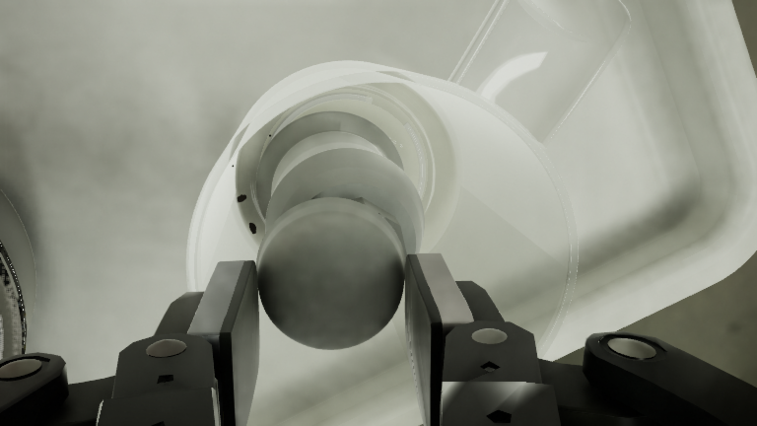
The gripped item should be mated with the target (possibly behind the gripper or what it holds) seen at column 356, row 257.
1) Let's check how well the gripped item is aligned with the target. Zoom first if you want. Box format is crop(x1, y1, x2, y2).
crop(150, 106, 470, 426)
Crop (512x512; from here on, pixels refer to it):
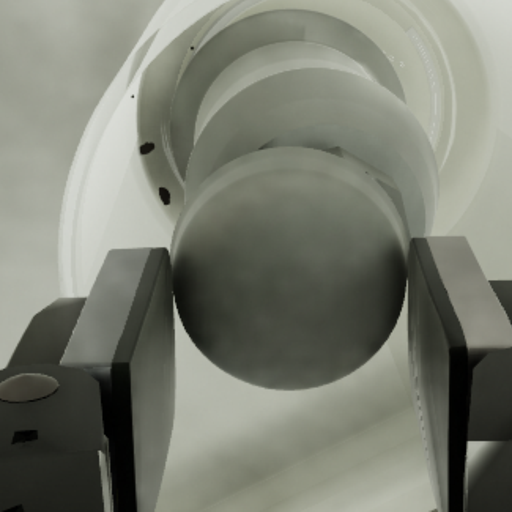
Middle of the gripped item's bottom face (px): (290, 262)
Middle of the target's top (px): (330, 242)
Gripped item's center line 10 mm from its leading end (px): (290, 290)
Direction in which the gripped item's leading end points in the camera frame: [-0.05, -0.26, 0.96]
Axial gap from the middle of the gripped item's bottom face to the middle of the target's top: 17.2 mm
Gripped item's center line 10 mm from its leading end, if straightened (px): (297, 291)
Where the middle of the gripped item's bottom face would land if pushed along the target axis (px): (279, 219)
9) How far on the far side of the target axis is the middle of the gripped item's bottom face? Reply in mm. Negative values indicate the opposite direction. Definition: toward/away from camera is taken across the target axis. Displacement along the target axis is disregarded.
-5.3
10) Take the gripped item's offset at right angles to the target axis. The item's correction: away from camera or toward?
Away from the camera.
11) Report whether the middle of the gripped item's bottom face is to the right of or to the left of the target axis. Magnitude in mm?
Left, 5.8 mm
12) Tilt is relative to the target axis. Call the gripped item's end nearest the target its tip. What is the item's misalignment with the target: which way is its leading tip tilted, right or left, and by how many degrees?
Right, 4 degrees
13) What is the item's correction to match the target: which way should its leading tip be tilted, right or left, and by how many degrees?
Left, 4 degrees
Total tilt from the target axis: 5°
